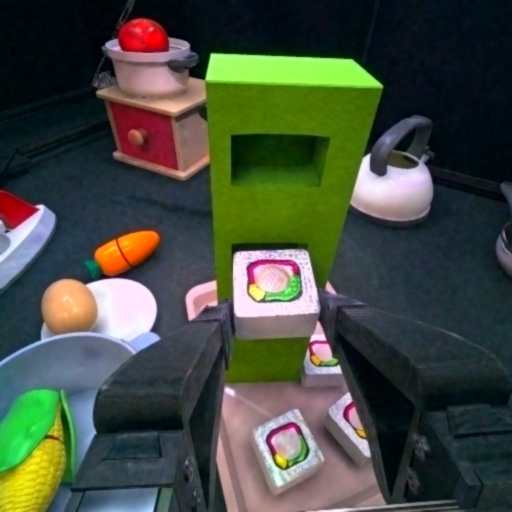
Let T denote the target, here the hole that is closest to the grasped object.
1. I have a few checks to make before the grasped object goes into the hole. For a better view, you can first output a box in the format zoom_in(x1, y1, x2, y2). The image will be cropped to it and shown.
zoom_in(150, 190, 310, 350)
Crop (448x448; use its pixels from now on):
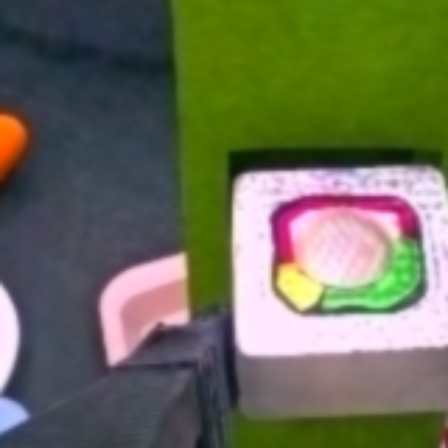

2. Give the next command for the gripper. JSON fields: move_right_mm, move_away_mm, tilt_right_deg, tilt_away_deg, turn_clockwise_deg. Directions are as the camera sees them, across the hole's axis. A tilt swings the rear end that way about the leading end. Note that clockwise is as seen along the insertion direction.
{"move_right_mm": -0.2, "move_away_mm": 3.3, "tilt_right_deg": 0, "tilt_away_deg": -5, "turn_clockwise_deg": 2}

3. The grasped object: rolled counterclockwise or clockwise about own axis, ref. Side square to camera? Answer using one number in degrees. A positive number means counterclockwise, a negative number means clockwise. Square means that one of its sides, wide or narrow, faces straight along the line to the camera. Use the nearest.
-6.5

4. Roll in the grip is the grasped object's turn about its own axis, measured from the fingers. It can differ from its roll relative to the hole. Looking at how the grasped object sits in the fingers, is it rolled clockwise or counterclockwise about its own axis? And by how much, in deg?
Clockwise, 2.5 deg

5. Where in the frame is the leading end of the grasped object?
[334, 205]

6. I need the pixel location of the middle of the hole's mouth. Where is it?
[332, 195]

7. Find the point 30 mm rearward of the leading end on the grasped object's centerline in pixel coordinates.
[350, 344]

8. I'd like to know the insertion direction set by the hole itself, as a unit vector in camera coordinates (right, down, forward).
[-0.06, -0.68, 0.73]

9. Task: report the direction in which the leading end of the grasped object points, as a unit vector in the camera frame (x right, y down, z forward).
[-0.06, -0.74, 0.67]

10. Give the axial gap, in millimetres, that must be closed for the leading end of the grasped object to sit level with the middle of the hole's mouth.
6.1 mm

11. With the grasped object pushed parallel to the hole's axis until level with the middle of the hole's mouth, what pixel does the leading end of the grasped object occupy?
[332, 182]

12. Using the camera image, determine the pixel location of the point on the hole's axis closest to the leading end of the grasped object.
[335, 217]

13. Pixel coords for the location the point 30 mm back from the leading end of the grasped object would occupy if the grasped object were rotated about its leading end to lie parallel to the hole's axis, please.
[351, 335]
